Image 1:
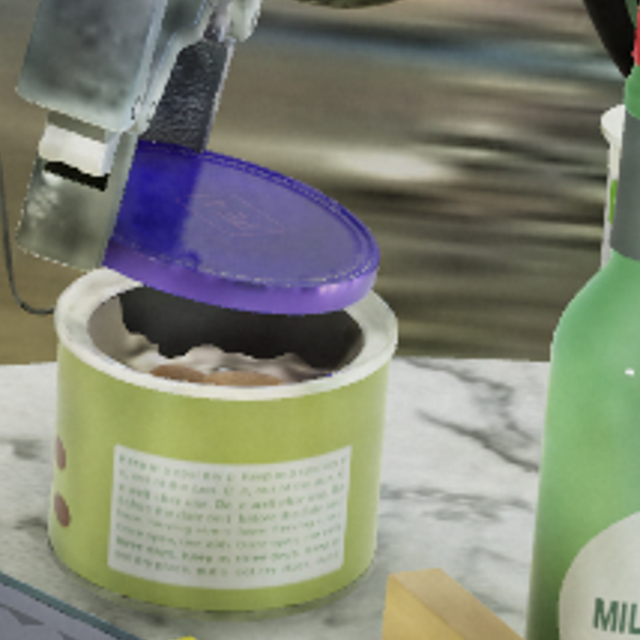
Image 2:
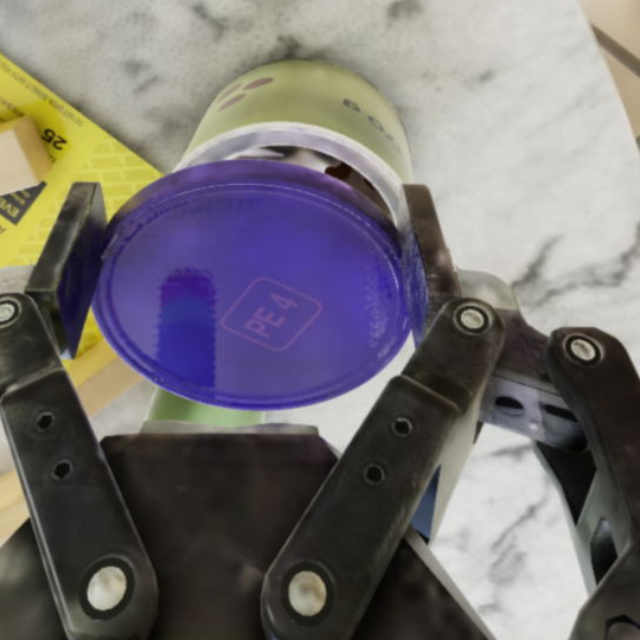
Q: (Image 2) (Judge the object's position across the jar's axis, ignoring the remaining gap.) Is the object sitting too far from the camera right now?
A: No

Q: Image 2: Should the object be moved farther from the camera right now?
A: Yes

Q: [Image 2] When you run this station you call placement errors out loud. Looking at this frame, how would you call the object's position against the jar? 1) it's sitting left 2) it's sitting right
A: 1

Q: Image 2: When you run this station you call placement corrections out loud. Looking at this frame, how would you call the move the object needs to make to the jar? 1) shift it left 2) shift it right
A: 2

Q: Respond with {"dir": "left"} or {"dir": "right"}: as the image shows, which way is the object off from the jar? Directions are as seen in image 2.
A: {"dir": "left"}

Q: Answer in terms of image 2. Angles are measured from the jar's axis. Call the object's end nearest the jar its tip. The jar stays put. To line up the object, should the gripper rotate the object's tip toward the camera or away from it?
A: Rotate the tip 10° away from the camera.

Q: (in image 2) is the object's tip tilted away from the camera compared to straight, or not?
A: no

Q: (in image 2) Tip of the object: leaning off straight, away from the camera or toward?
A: Toward

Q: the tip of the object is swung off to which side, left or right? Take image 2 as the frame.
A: left
